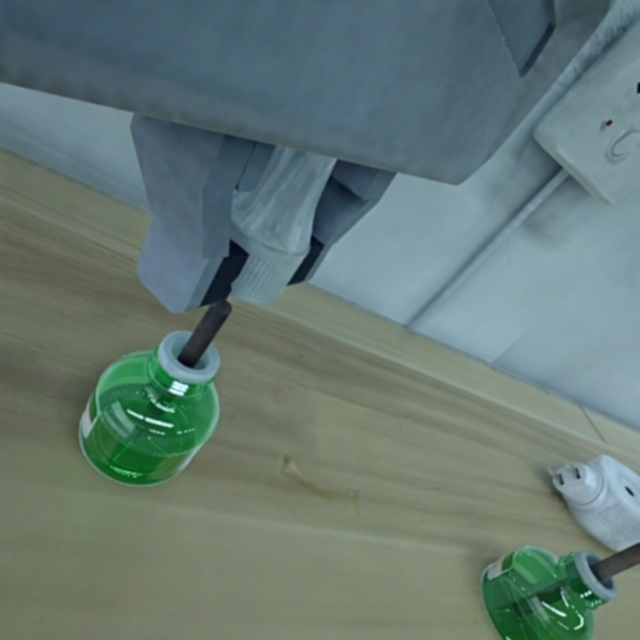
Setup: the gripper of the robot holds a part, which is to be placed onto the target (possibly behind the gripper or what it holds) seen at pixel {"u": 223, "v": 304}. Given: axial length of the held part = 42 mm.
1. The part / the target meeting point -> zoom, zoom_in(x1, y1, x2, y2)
zoom_in(130, 190, 330, 390)
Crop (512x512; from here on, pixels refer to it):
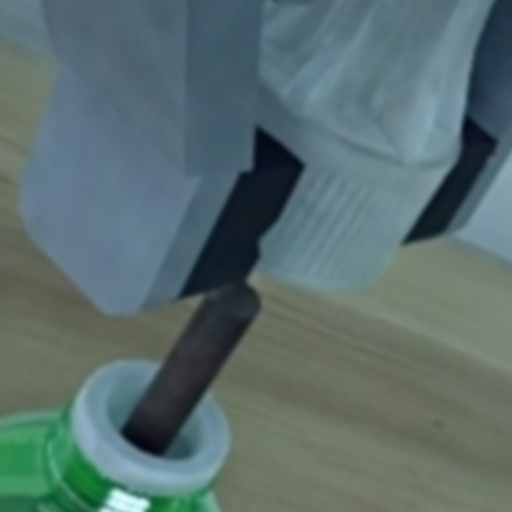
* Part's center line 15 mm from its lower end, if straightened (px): (339, 97)
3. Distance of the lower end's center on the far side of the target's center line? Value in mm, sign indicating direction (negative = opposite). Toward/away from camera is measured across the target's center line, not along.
-7.2
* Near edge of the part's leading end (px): (233, 262)
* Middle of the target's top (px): (238, 293)
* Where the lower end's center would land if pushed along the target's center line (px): (203, 313)
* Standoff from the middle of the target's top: 18.0 mm
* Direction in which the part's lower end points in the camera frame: [-0.55, 0.68, 0.49]
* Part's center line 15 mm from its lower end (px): (338, 96)
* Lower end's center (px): (273, 202)
